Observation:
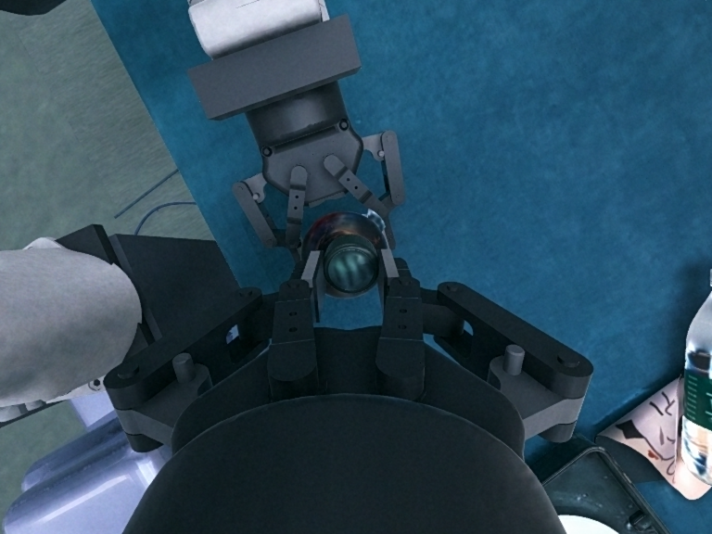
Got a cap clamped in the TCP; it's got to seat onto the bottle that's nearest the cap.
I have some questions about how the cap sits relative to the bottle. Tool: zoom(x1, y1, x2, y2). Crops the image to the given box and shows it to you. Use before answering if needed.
zoom(310, 210, 410, 310)
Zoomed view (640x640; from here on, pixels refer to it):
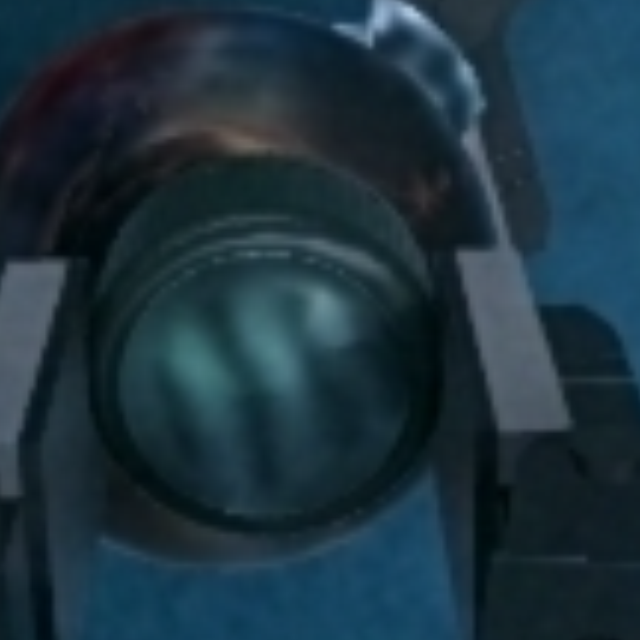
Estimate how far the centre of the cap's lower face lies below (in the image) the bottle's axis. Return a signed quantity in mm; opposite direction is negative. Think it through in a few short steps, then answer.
Leading end at (265, 307), bottle at (200, 299)
Gap along the axis ≈ 14.0 mm
Pushed straight on, it lands at (268, 303)
Its miss has a component of 4.3 px toward the bottom of the picture
Scale that way ≈ 10.88 px/mm
Offset = 4.3 / 10.88 = 0.4 mm
=> 0.4
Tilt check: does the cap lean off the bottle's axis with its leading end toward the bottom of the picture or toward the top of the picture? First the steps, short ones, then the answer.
Leading end at (265, 307)
10 mm back along its center line: (265, 357)
If it were straight, that would be at (263, 310)
The difference has a component of 47.6 px toward the bottom of the picture
At about 12.34 px/mm, that's 47.6 / 12.34 = 3.9 mm
Its back end leans asin(3.9 / 10) = 23° that way, so its leading end points toward the top of the picture
=> up
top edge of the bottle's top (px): (199, 161)
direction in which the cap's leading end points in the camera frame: [-0.01, -0.43, 0.90]
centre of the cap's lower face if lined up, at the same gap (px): (192, 302)
